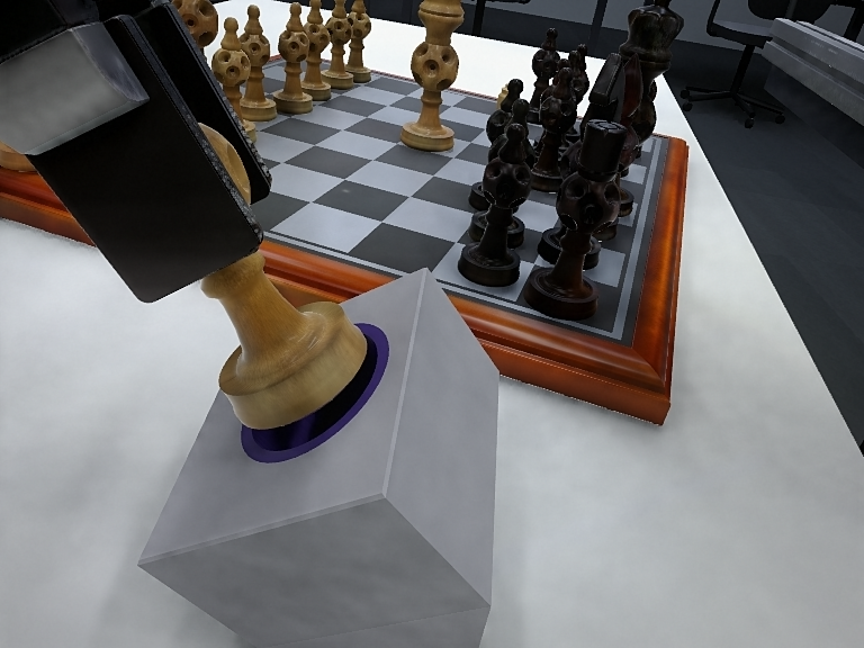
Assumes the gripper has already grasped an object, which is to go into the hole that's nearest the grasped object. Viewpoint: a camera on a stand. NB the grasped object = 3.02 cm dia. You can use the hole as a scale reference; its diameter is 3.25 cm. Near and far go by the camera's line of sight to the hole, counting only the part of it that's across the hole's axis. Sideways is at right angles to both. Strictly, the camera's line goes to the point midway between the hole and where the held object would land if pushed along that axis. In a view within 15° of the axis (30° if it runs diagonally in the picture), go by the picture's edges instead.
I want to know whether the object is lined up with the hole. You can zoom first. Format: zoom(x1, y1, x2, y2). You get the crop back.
zoom(110, 150, 470, 510)
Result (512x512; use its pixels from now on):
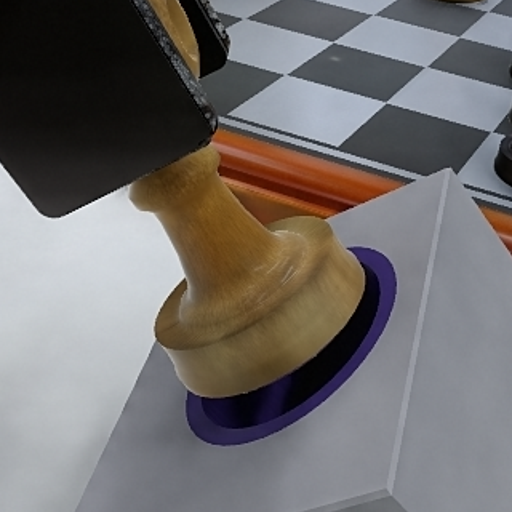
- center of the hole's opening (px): (288,338)
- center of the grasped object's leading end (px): (276,326)
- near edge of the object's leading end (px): (312,364)
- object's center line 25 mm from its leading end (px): (180,189)
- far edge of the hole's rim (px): (255,303)
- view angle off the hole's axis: 61°
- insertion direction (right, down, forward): [0.50, 0.69, 0.52]
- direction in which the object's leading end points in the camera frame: [0.42, 0.77, 0.48]
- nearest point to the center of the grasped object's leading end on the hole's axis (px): (272,320)
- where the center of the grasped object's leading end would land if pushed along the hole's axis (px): (293,344)

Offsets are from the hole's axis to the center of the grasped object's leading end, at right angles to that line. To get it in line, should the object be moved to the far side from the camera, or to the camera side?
To the far side from the camera, 2 mm.

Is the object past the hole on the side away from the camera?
No

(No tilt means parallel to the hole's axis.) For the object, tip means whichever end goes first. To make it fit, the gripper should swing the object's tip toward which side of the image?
Right

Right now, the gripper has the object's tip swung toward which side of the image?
Left

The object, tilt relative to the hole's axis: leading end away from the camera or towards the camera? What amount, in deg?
towards, 1°
